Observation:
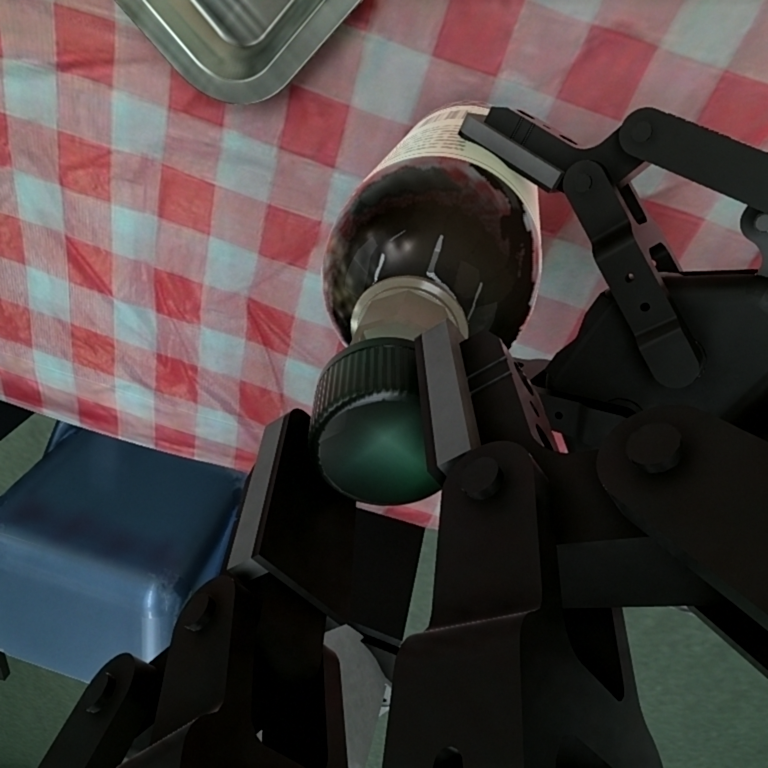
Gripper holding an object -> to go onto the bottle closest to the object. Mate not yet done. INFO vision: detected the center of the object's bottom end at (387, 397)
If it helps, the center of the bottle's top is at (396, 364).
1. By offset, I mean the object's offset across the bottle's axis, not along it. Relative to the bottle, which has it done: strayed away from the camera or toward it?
away
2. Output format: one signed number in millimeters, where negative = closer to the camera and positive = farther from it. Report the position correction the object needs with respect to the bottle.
-1.0
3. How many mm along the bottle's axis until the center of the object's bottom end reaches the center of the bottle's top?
11.6 mm
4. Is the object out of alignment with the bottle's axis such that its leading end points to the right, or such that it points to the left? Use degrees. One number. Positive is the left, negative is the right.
12
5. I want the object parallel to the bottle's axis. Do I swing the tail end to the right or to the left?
left
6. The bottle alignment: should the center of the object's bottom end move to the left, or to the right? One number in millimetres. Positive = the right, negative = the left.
-0.6
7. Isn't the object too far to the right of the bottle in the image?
Yes
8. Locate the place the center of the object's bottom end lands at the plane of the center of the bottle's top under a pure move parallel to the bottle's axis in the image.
(398, 369)
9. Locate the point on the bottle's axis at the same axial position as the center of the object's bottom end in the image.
(386, 393)
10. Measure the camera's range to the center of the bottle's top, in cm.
12.9 cm
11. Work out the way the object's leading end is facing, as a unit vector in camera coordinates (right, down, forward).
[0.01, -0.58, 0.82]
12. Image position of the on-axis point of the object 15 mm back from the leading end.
(387, 446)
